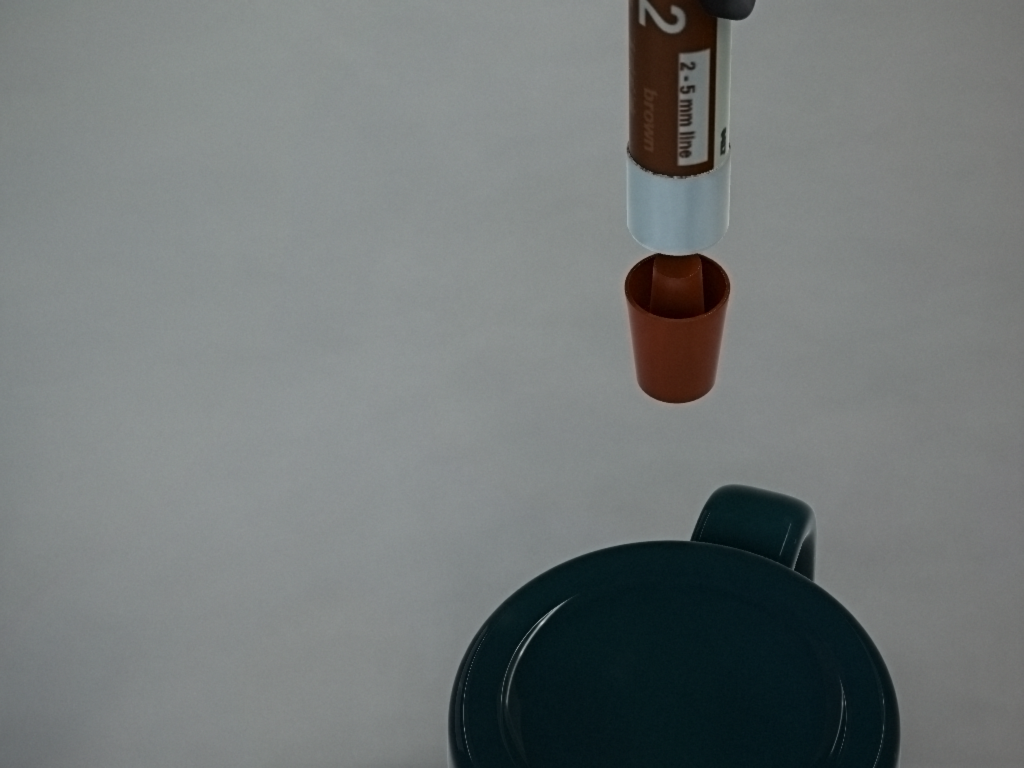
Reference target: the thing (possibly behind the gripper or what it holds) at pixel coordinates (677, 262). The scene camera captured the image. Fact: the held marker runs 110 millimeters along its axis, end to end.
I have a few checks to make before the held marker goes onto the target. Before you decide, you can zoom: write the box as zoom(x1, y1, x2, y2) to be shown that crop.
zoom(580, 80, 800, 300)
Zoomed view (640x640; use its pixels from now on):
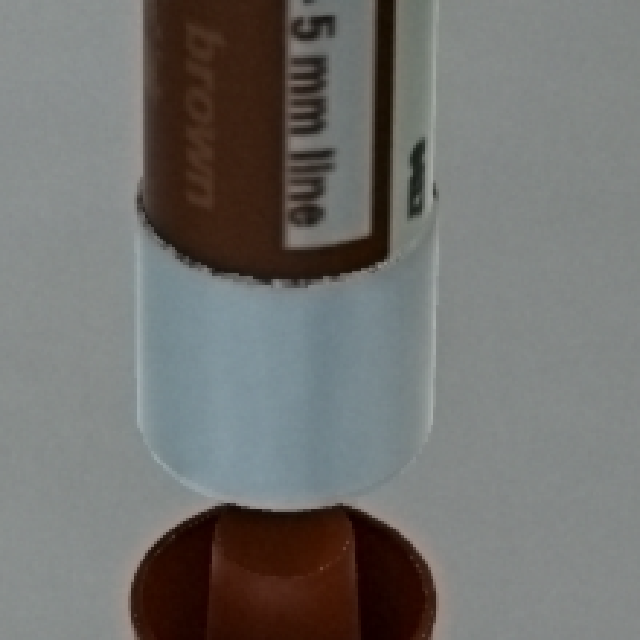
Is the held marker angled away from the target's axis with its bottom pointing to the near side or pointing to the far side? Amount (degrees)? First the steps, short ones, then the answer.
If it were straight, the held marker would be seen about 49° from end-on
It's seen about 53° from end-on
Its top leans 53 - 49 = 4° to the far side, so its bottom points to the near side
Answer: near side, 4°
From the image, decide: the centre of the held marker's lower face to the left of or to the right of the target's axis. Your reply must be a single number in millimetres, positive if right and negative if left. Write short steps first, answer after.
Bottom at (284, 427), target at (284, 530)
Gap along the axis ≈ 8.2 mm
Pushed straight on, it lands at (282, 529)
Its miss has a component of 1.8 px left
Scale that way ≈ 16.52 px/mm
Offset = 1.8 / 16.52 = 0.1 mm
Answer: -0.1
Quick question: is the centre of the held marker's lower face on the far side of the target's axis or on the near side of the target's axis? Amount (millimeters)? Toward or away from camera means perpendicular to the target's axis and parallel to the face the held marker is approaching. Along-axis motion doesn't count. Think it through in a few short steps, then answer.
Bottom at (284, 427), target at (284, 530)
Gap along the axis ≈ 8.2 mm
Pushed straight on, it lands at (282, 529)
Its miss has a component of 1.2 px to the far side
Scale that way ≈ 11.07 px/mm
Offset = 1.2 / 11.07 = 0.1 mm
Answer: far side, 0.1 mm
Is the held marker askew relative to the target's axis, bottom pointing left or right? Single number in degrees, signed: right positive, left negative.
0
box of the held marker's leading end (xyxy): [136, 339, 432, 517]
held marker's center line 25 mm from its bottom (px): (291, 78)
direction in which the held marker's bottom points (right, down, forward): [0.03, 0.76, 0.65]
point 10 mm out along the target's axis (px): (286, 405)
